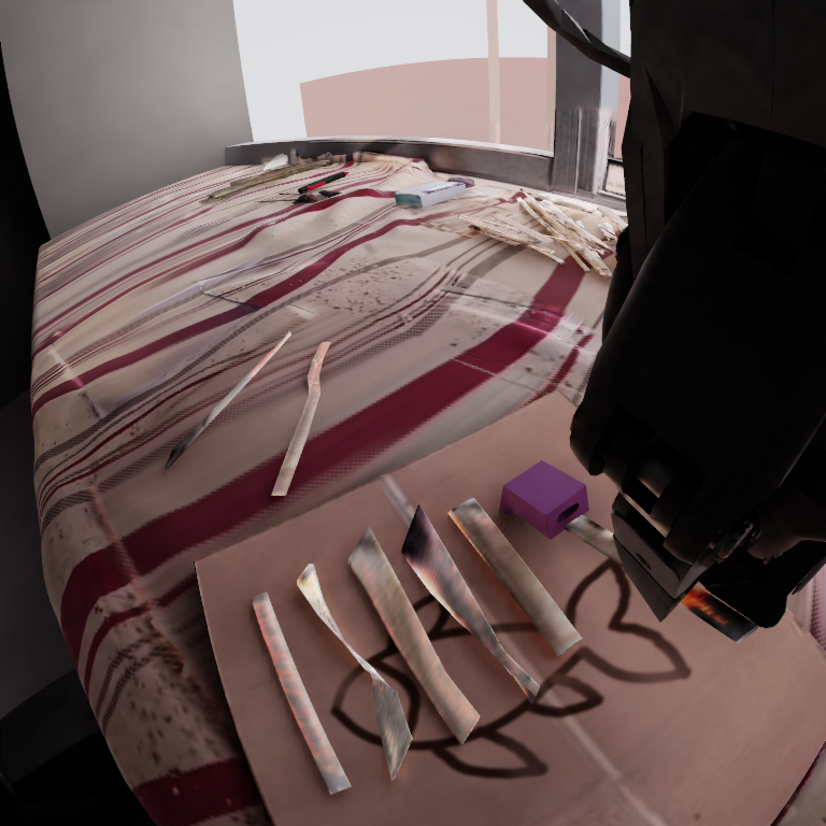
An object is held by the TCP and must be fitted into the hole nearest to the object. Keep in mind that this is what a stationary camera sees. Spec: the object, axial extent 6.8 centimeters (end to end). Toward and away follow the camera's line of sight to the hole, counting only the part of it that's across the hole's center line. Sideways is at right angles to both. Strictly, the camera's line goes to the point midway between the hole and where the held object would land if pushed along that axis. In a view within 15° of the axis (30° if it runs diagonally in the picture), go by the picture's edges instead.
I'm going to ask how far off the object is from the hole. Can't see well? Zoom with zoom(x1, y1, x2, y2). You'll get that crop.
zoom(520, 480, 630, 590)
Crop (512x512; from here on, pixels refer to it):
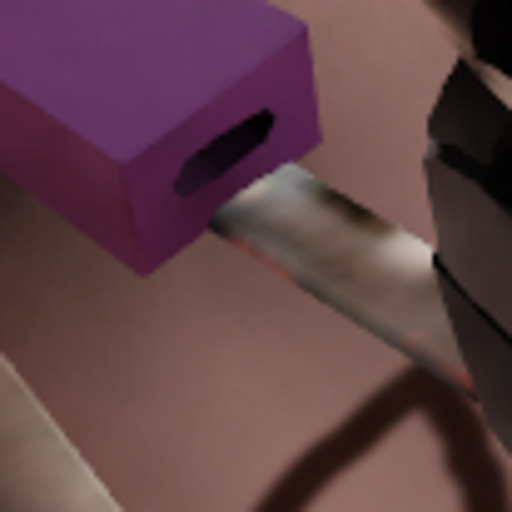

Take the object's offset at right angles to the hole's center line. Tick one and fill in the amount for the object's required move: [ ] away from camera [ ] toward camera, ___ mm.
Toward camera, 2.2 mm

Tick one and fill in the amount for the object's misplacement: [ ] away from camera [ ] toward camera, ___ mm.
Away from camera, 2.2 mm
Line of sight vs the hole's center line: 54°
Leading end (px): (250, 195)
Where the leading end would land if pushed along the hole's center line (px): (227, 180)
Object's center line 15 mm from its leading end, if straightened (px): (400, 295)
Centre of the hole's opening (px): (224, 152)
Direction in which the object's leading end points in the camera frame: [-0.42, -0.27, 0.87]

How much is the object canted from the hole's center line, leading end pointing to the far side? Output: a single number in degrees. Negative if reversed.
-1
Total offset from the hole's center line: 2.7 mm
